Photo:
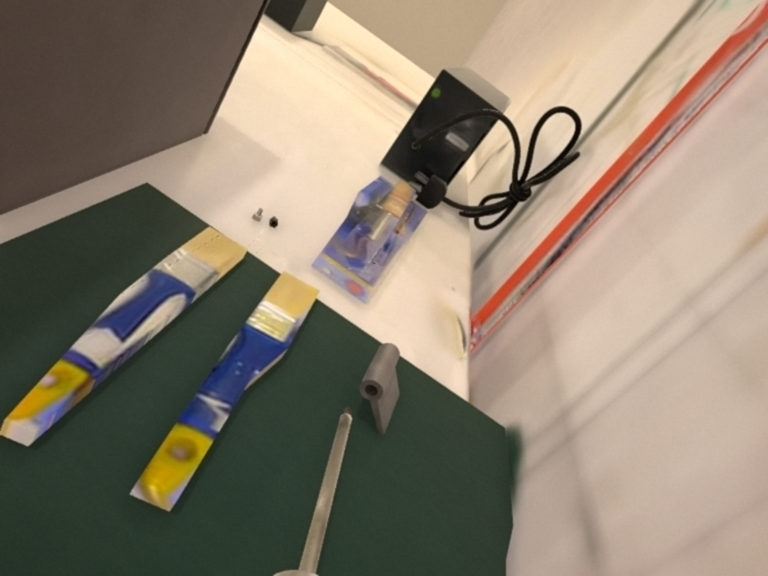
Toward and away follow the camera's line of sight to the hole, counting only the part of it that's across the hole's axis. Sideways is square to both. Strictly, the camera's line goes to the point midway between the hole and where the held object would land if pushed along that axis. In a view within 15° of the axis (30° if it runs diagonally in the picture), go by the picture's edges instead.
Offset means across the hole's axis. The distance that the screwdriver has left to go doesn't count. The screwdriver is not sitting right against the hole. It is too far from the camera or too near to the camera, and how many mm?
Too far from the camera, by 4.1 mm.

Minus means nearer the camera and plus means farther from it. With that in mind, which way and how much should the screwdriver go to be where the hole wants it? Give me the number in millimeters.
-4.1 mm

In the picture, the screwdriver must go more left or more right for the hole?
More right

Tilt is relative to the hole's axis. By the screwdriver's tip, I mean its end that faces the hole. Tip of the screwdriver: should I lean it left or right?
Right.

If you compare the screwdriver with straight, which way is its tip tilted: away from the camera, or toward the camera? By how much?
Away from the camera, 8 degrees

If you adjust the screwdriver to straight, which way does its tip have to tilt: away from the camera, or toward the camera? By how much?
Toward the camera, 8 degrees

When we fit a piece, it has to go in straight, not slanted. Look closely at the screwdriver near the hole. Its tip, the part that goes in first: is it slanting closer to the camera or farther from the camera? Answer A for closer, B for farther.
B
